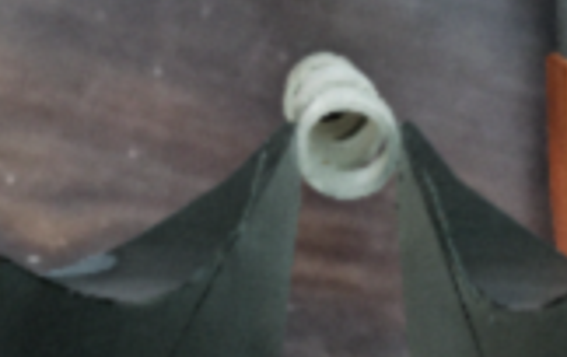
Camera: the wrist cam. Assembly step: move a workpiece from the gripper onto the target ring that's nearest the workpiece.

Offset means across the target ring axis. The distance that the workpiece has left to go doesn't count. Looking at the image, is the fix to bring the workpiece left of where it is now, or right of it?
The fix is to bring it left.
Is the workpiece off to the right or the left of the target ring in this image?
The right
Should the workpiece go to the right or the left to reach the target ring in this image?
The left
